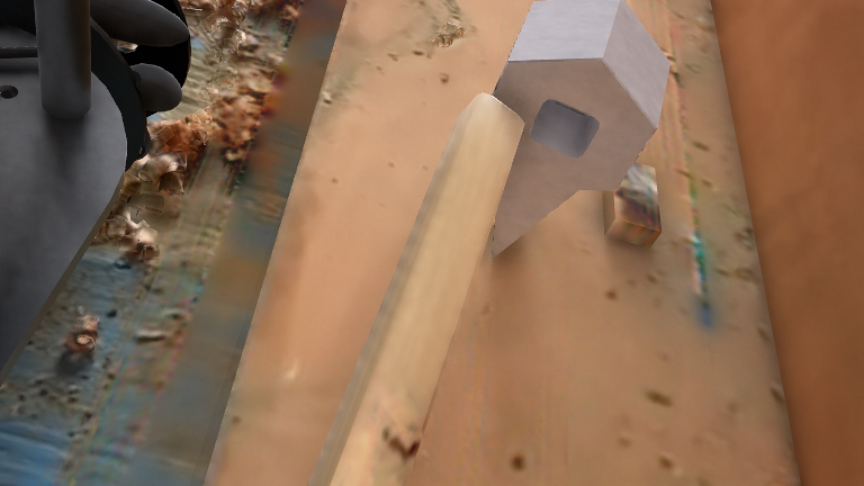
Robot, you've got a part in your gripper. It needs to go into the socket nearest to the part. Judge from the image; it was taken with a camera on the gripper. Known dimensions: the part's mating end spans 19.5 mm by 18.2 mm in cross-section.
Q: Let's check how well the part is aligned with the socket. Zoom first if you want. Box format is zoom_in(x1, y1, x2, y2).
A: zoom_in(340, 20, 670, 350)
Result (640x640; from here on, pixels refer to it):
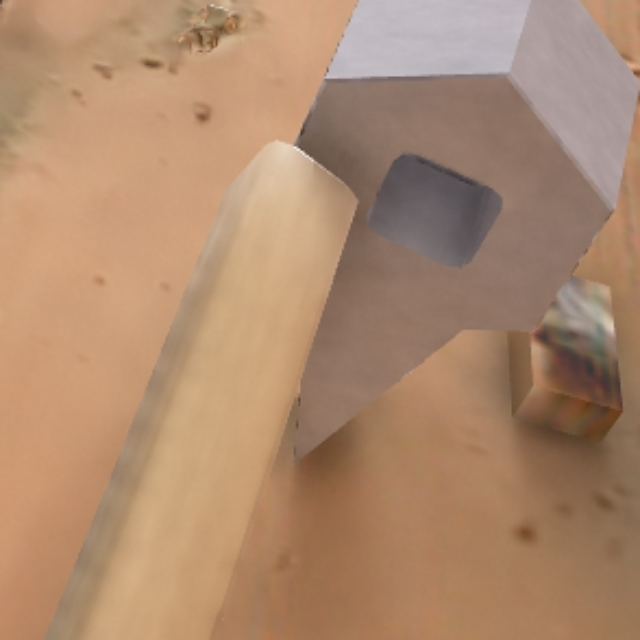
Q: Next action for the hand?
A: Swing the part's tail end 2° left and 4° farther from the camera, pivoting on its leading end. Twist it 16° counterclockwise, as seen from its tail end. Shift the part 24.2 mm right. Then slide it straight in.
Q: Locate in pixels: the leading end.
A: x=293, y=191
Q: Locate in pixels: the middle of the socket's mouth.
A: x=433, y=211
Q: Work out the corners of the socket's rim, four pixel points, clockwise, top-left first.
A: x=400, y=147, x=510, y=196, x=464, y=273, x=359, y=226
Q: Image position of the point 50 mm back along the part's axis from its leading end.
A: x=230, y=366
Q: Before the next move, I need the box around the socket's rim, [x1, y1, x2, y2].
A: [359, 147, 510, 273]
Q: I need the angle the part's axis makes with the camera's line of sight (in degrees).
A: 34°
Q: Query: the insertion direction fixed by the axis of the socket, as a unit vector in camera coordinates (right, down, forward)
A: [0.29, -0.67, 0.68]
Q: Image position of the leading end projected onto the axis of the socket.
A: x=423, y=241
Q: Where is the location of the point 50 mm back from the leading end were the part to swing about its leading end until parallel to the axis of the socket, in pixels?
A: x=213, y=380
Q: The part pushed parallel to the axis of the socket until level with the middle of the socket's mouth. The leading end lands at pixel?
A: x=305, y=163
